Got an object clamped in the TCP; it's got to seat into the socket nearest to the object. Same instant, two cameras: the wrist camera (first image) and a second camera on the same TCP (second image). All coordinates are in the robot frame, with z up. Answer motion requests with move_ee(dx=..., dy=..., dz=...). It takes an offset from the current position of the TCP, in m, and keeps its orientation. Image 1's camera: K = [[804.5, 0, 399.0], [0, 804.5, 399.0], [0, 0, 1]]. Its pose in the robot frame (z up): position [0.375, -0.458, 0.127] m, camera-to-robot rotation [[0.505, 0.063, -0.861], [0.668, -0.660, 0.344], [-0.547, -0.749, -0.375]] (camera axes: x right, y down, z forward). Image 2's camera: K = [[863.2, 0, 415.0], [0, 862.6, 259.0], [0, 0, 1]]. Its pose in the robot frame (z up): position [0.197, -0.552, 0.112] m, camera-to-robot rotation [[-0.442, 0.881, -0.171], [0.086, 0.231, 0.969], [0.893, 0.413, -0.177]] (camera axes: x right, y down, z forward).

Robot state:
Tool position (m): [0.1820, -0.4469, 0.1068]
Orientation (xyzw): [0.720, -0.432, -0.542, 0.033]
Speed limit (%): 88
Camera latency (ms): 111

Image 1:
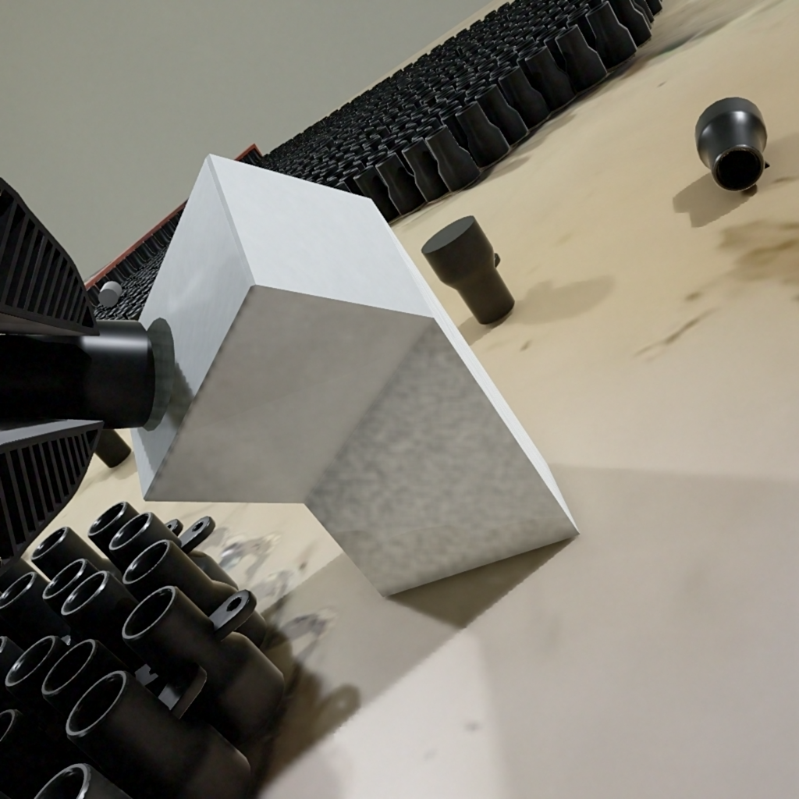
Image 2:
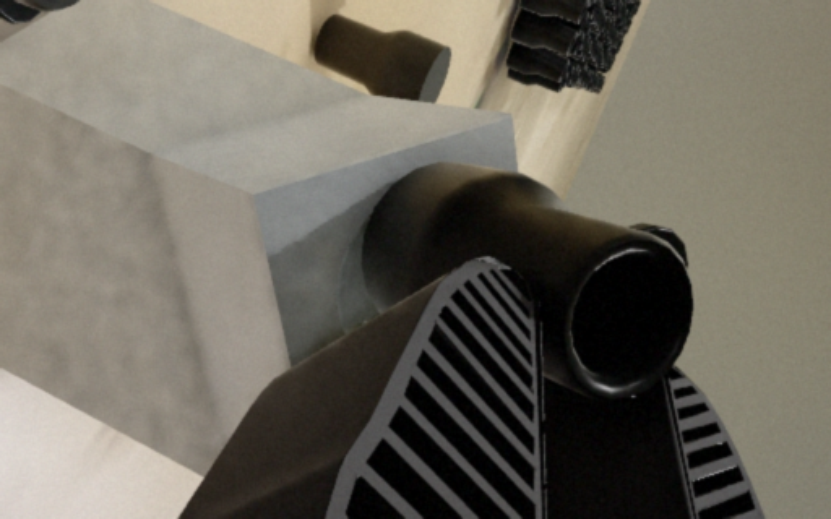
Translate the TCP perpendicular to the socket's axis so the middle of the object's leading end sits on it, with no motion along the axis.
move_ee(dx=0.0056, dy=0.0007, dz=0.0000)
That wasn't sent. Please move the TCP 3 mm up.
move_ee(dx=0.0000, dy=0.0000, dz=0.0030)
